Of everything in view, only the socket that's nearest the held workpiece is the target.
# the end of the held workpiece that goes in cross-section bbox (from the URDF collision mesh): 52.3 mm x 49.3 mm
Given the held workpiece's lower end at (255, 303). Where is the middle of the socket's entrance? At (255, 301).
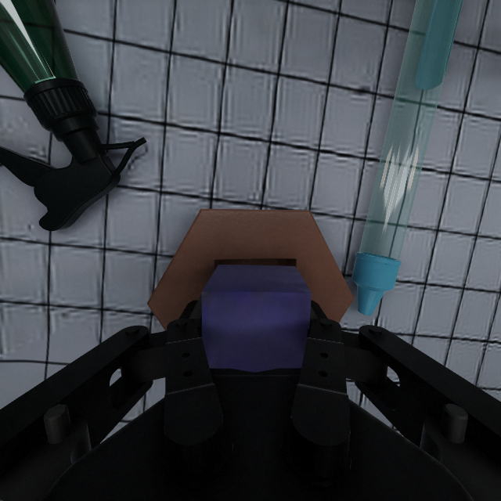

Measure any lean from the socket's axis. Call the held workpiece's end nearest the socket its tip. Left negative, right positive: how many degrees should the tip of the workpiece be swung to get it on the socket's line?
-7°

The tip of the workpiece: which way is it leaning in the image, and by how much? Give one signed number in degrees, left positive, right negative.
-7°

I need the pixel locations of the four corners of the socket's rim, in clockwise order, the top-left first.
(213, 258), (296, 258), (293, 340), (214, 343)

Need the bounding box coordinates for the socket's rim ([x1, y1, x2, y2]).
[213, 258, 296, 343]

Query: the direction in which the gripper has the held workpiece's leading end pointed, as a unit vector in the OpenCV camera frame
[0.00, -0.19, 0.98]

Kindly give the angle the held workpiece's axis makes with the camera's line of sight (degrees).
23

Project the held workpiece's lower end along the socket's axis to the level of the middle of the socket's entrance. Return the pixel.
(255, 301)
